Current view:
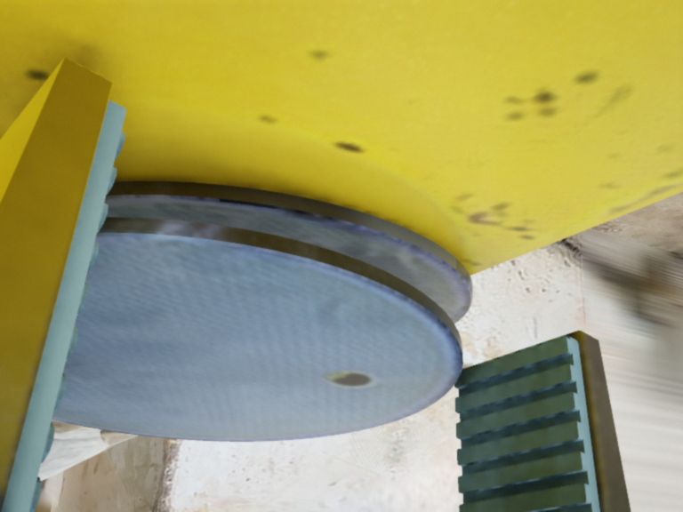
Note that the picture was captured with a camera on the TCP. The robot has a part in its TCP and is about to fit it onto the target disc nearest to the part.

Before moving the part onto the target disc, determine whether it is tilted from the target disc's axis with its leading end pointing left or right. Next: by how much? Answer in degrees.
Left, 1°

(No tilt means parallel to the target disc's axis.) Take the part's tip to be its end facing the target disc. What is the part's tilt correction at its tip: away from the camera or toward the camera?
The tip needs 9° toward the camera.

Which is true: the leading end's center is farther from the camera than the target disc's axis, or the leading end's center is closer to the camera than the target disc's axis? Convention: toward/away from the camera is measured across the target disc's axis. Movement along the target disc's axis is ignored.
Closer

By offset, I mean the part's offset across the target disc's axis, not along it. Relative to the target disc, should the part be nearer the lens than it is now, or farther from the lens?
Farther

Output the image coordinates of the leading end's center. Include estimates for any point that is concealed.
x=190, y=358

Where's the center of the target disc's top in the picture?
x=231, y=296

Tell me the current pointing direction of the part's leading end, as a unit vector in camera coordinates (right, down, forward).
[0.02, -0.88, 0.48]

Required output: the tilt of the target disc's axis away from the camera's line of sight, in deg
74°

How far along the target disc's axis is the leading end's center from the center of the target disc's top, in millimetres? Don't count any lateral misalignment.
14.5 mm

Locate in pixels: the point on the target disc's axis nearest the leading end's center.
x=222, y=374

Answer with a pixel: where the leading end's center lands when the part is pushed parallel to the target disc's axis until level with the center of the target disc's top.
x=202, y=274
